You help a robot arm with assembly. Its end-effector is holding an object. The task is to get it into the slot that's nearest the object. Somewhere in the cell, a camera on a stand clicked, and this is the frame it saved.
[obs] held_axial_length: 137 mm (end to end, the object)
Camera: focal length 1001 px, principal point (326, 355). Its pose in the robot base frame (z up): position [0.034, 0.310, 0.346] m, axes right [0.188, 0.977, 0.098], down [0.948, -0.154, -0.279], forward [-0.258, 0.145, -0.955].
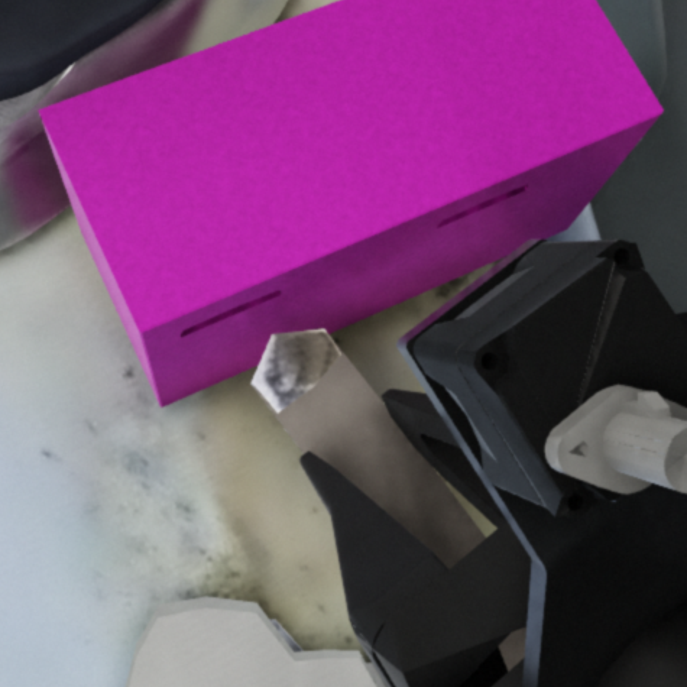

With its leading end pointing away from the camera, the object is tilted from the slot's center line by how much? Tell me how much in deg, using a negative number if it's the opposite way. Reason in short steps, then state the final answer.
If it were straight, the object would be seen about 75° from end-on
It's seen about 85° from end-on
Its tail end leans 85 - 75 = 10° further from the camera, so its leading end points nearer to the camera
Final answer: -10

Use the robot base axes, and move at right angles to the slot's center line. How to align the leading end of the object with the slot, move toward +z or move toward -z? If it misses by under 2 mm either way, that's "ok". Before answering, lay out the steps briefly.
Move to the right ≈ -6.7 mm, along [-0.26, 0.95, 0.16]
Move further from the camera ≈ -14.7 mm, along [-0.04, 0.15, -0.99]
z: -6.7 × 0.16 + -14.7 × -0.99 = 13.5 mm
Final answer: +z

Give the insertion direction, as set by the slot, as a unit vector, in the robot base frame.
[-0.97, -0.26, 0.00]

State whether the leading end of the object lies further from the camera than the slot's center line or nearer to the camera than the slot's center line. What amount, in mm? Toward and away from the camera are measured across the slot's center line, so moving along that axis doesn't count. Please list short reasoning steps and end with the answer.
Leading end at (271, 334), slot at (231, 312)
Gap along the axis ≈ 5.8 mm
Pushed straight in, it lands at (262, 315)
Its miss has a component of 16.2 px further from the camera
Scale that way ≈ 1.1 px/mm
Offset = 16.2 / 1.1 = 14.7 mm
Final answer: Further, 14.7 mm

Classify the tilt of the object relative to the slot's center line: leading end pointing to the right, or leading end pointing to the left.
Left

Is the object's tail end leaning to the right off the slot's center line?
Yes

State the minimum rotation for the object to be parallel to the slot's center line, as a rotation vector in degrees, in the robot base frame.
[2, -7, -13]

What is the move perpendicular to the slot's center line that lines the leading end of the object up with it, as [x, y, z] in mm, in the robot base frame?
[2.3, -8.6, 13.4]
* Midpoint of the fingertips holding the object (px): (352, 438)
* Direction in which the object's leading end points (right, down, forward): [-0.61, -0.79, 0.03]
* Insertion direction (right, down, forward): [-0.44, -0.87, 0.21]
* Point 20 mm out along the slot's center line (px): (265, 383)
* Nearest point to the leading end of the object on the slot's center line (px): (241, 332)
